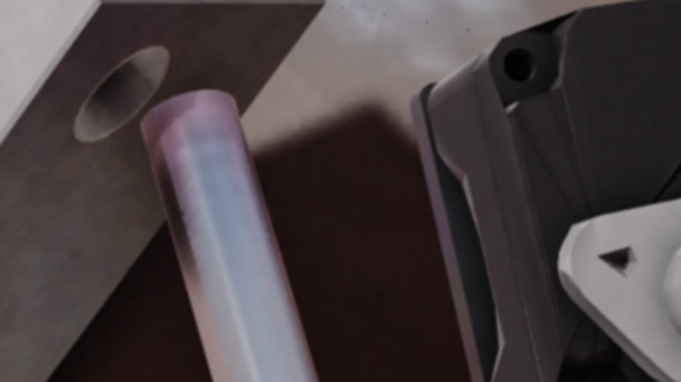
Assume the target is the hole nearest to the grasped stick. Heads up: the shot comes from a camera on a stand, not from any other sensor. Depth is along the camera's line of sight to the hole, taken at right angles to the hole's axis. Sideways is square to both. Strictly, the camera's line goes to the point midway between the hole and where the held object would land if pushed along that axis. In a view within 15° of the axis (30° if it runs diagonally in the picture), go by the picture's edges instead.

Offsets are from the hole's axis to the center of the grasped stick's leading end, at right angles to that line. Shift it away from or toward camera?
Toward
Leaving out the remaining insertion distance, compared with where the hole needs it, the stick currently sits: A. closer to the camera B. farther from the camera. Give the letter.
B
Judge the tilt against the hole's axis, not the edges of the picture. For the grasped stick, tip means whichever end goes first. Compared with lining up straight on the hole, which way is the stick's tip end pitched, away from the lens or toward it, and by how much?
Away from the lens, 7°
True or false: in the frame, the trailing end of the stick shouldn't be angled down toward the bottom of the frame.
True
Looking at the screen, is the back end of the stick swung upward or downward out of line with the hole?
downward
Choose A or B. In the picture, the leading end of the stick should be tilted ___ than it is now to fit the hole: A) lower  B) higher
A
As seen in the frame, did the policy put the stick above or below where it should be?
Above
